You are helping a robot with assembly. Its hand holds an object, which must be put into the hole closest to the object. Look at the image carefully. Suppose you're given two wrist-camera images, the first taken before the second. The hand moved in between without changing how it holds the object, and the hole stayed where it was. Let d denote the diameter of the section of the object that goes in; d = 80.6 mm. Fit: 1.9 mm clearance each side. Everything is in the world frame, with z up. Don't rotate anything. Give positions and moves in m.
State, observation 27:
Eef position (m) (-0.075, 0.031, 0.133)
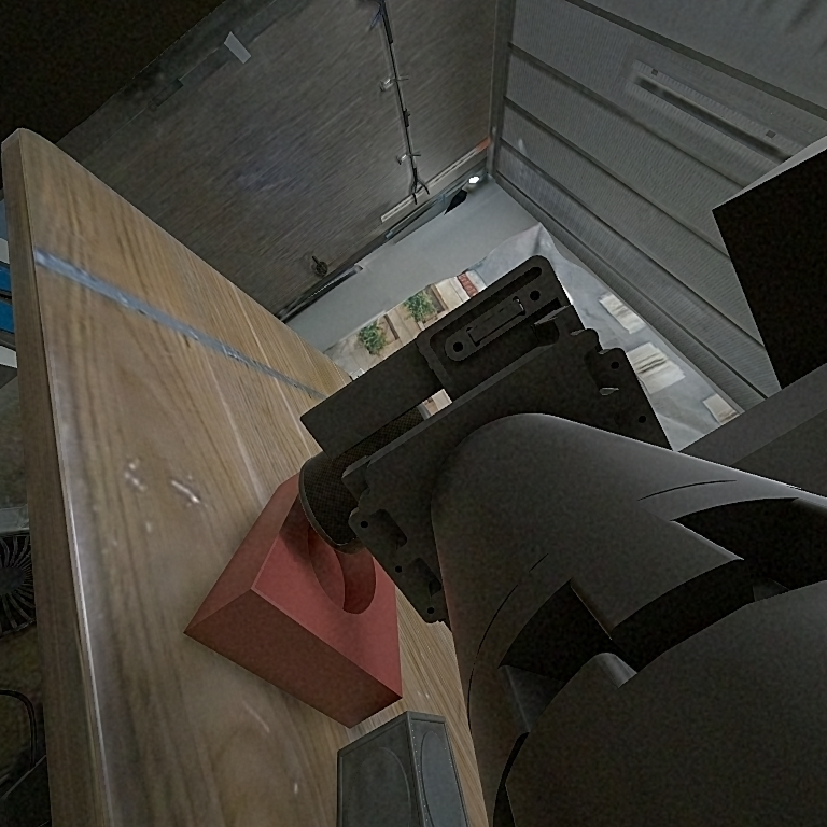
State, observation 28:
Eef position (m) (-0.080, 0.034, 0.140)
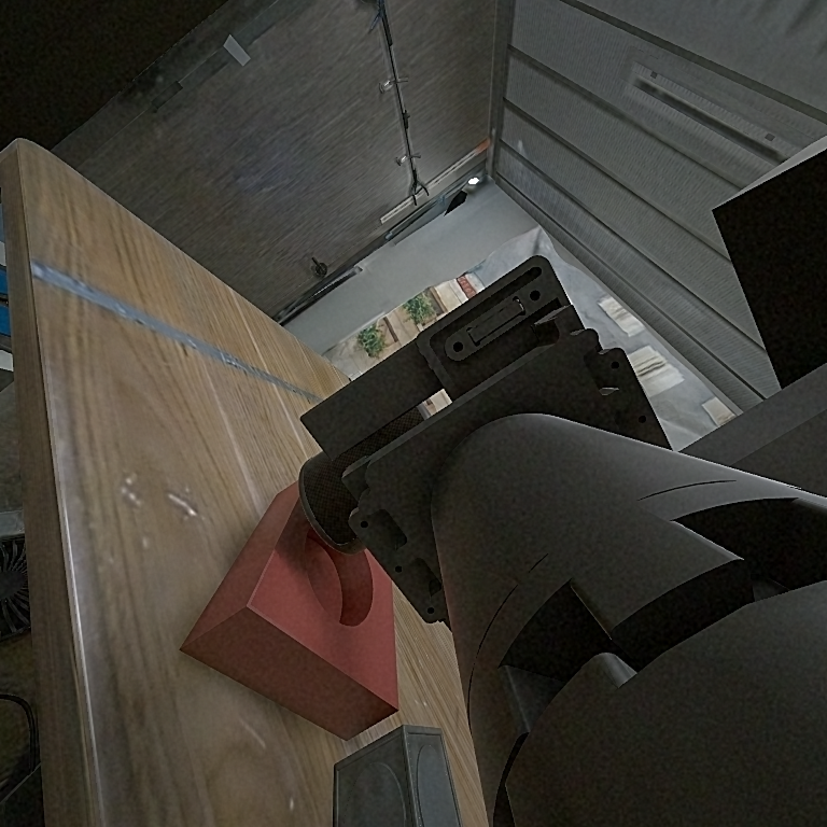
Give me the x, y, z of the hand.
(-0.080, 0.034, 0.140)
